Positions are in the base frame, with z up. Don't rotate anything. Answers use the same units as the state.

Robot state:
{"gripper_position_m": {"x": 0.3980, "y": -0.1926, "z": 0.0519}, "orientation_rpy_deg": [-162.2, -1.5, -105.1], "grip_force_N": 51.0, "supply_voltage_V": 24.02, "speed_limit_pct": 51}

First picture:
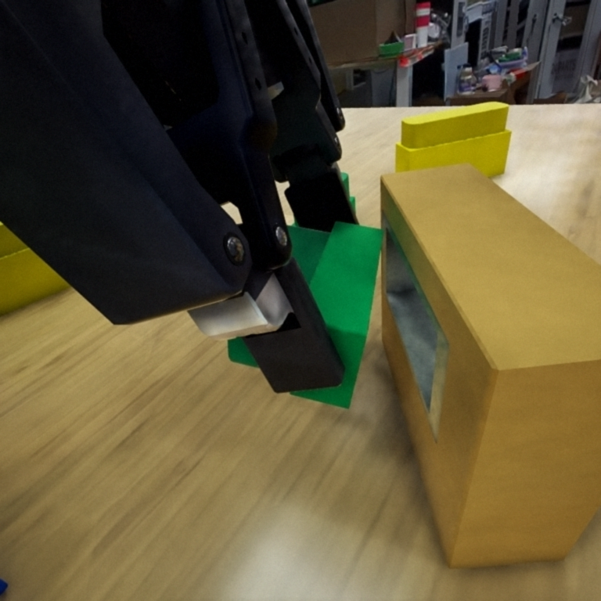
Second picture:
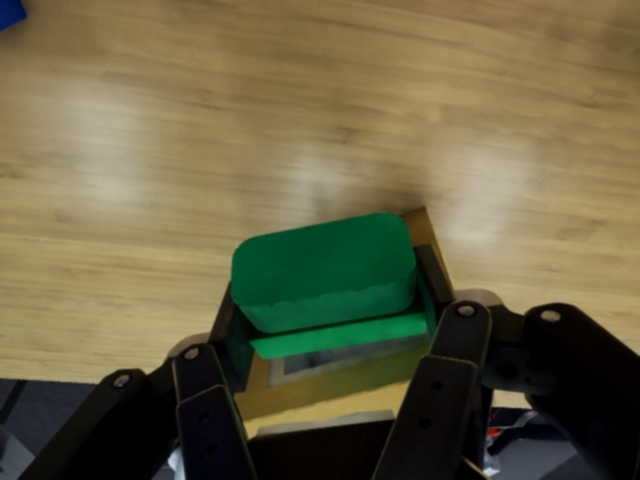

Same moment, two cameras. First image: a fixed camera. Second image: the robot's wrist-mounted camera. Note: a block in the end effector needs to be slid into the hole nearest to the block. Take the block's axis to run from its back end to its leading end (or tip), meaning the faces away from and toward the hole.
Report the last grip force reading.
51.0 N

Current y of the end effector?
-0.1926
